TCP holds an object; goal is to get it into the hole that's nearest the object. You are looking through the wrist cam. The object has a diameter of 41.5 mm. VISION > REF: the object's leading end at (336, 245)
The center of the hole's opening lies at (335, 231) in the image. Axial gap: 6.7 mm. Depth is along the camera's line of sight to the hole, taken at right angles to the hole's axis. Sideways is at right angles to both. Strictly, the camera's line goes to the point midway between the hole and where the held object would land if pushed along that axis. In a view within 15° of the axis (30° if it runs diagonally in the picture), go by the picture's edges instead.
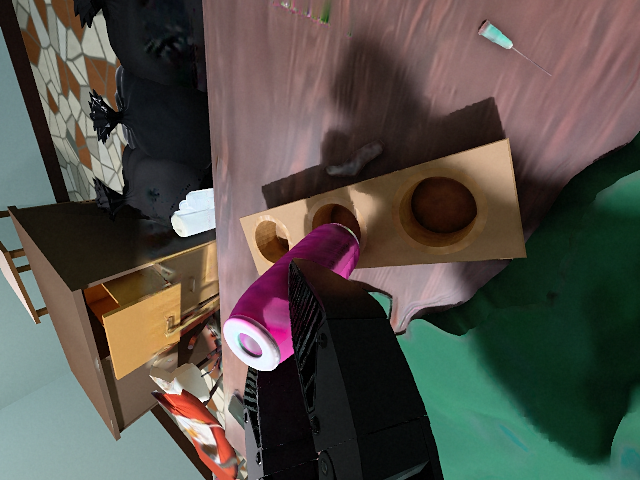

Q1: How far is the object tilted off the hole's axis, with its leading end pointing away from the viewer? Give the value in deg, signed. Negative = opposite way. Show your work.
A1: Leading end at (336, 245)
50 mm back along its center line: (306, 280)
If it were straight, that would be at (297, 270)
The difference has a component of 2.3 px toward the viewer
At about 1.14 px/mm, that's 2.3 / 1.14 = 2.0 mm
Its back end leans asin(2.0 / 50) = 2° that way, so its leading end points away from the viewer
Answer: 2

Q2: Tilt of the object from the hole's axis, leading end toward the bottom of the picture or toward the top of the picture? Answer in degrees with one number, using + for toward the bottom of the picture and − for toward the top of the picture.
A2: -9

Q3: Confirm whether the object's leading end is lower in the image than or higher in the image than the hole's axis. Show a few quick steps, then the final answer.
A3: Leading end at (336, 245), hole at (335, 231)
Gap along the axis ≈ 6.7 mm
Pushed straight in, it lands at (341, 242)
Its miss has a component of 12.8 px toward the bottom of the picture
Scale that way ≈ 1.26 px/mm
Offset = 12.8 / 1.26 = 10.2 mm
Answer: Lower
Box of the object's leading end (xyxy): [315, 222, 359, 265]
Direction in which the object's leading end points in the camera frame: [0.43, -0.42, 0.80]
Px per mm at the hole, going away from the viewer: 1.0
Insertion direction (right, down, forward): [0.54, -0.30, 0.78]
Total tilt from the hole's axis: 9°
